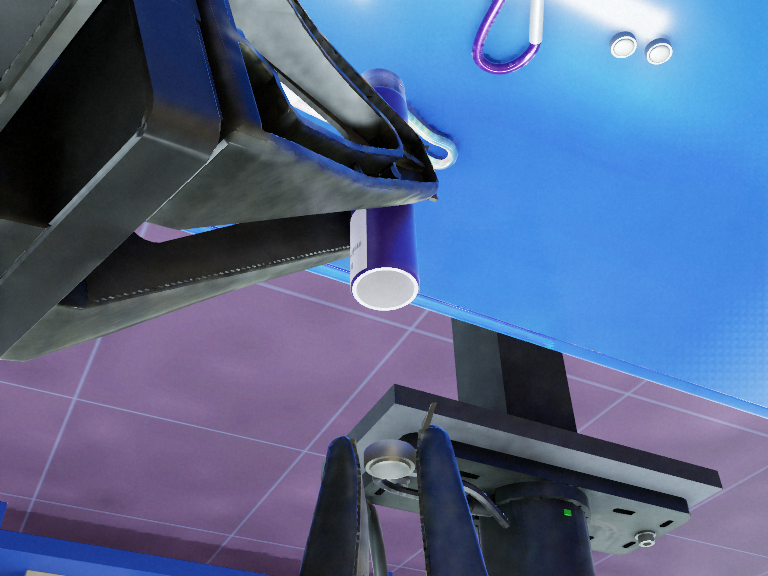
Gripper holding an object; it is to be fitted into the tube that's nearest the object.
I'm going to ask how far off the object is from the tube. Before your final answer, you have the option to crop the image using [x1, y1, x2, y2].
[190, 210, 550, 570]
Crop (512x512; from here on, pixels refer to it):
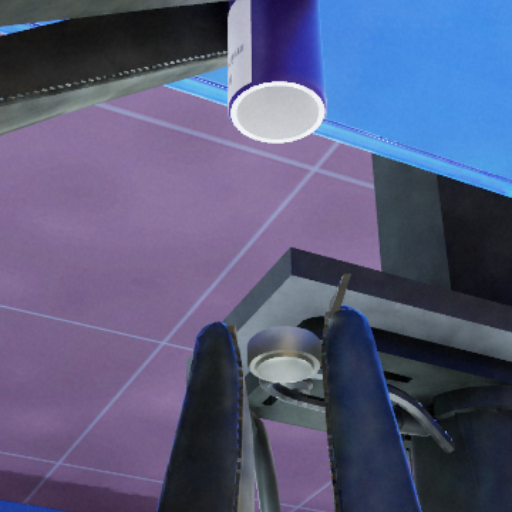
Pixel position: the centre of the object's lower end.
(284, 343)
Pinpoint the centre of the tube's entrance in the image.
(277, 112)
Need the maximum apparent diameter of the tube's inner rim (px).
82
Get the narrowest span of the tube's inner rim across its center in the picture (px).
53
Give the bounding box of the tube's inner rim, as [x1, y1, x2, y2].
[236, 85, 318, 138]
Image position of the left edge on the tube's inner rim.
(236, 113)
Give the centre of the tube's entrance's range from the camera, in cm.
15.3 cm
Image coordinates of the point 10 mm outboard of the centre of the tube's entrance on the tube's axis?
(279, 174)
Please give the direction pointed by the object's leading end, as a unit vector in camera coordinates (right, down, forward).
[-0.02, -0.77, 0.64]
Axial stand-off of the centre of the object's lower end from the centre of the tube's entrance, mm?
29.9 mm
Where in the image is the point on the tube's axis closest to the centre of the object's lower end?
(281, 314)
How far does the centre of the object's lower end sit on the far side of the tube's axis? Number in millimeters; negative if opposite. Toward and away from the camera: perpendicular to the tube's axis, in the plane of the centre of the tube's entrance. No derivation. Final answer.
6.6
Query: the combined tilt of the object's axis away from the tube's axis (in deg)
0.6
